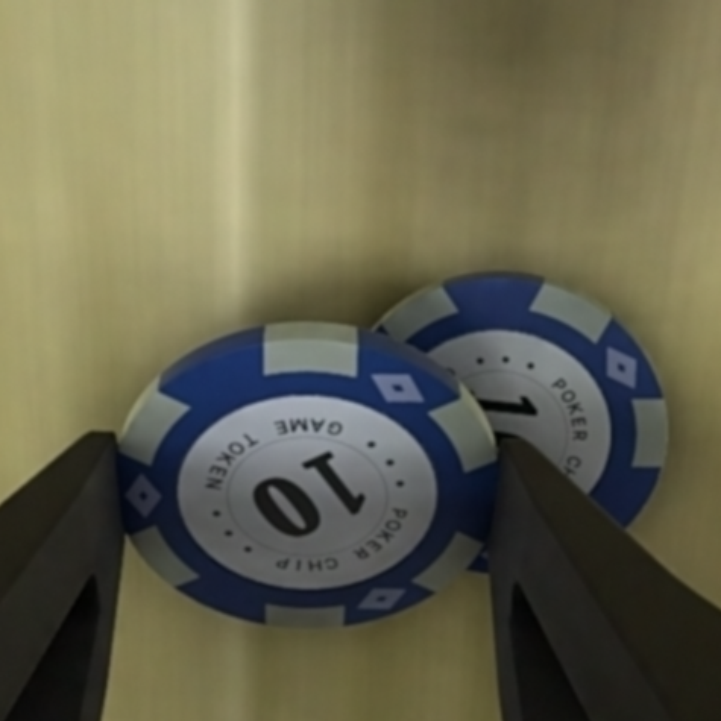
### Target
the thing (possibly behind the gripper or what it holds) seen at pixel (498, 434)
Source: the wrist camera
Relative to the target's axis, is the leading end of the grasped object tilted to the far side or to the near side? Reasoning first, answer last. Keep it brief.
If it were straight, the grasped object would be seen about 29° from end-on
It's seen about 42° from end-on
Its back end leans 42 - 29 = 13° to the far side, so its leading end points to the near side
Answer: near side
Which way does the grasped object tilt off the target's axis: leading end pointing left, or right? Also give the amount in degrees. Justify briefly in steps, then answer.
Leading end at (308, 478)
10 mm back along its center line: (306, 546)
If it were straight, that would be at (286, 524)
The difference has a component of 23.3 px right
At about 10.14 px/mm, that's 23.3 / 10.14 = 2.3 mm
Its back end leans asin(2.3 / 10) = 13° that way, so its leading end points left
Answer: left, 13°
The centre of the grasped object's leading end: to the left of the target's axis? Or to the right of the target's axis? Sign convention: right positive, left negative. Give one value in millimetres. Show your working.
Leading end at (308, 478), target at (498, 434)
Gap along the axis ≈ 22.5 mm
Pushed straight on, it lands at (344, 397)
Its miss has a component of 157.8 px left
Scale that way ≈ 8.07 px/mm
Offset = 157.8 / 8.07 = 19.6 mm
Answer: -19.6
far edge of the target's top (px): (456, 570)
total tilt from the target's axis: 18°
